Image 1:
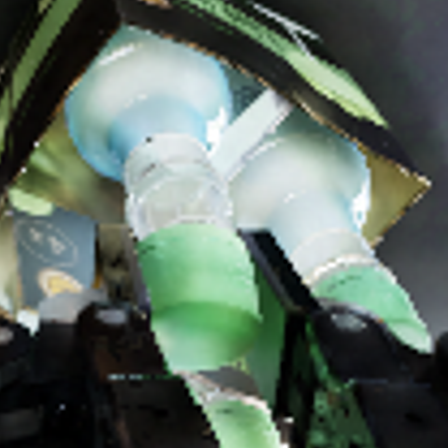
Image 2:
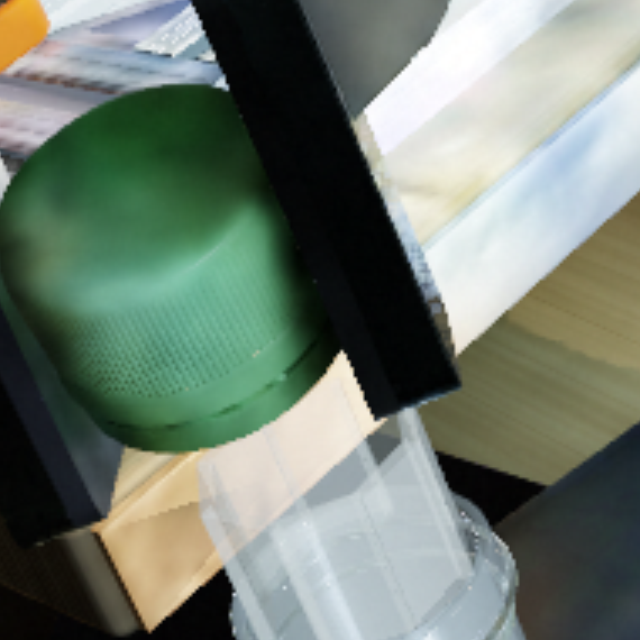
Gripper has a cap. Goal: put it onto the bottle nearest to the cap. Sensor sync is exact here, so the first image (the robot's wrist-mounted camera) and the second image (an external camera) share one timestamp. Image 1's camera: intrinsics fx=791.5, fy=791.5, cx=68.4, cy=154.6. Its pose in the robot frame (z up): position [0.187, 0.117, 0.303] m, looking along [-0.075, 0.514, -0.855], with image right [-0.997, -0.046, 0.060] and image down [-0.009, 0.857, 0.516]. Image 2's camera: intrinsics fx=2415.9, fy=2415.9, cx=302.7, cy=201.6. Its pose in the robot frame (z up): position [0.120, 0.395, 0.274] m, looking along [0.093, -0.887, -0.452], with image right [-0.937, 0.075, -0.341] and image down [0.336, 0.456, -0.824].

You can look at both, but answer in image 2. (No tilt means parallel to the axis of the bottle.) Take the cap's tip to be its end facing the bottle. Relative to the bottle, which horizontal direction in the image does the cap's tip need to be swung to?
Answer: Left
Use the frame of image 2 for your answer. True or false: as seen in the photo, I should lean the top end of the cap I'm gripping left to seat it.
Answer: False
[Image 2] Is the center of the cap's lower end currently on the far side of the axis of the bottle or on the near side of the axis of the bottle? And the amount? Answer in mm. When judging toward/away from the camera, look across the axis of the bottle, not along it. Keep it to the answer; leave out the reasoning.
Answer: Far side, 6 mm
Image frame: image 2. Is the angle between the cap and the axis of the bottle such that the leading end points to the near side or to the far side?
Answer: Far side
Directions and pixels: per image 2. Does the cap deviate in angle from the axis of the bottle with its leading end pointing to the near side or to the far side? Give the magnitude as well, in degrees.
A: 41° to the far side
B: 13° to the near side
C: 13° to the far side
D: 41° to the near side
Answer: C
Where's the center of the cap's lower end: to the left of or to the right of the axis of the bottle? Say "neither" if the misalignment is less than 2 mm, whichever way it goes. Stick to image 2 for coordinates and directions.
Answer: Left
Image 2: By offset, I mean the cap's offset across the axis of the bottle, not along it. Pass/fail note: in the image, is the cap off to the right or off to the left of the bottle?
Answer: Off to the left
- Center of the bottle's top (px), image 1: [192, 251]
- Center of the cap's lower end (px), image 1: [186, 262]
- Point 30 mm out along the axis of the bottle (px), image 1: [222, 348]
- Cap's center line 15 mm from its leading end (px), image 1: [195, 323]
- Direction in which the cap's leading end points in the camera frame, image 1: [0.00, -0.70, 0.72]
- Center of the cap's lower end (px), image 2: [215, 338]
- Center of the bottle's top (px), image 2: [305, 451]
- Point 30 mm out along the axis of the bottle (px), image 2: [175, 154]
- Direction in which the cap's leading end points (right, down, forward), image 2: [0.35, 0.68, 0.64]
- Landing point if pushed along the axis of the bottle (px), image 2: [258, 433]
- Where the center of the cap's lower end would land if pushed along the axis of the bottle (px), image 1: [177, 232]
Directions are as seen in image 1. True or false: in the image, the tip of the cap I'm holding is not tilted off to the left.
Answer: True
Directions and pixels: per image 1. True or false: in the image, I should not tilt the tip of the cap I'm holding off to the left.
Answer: False
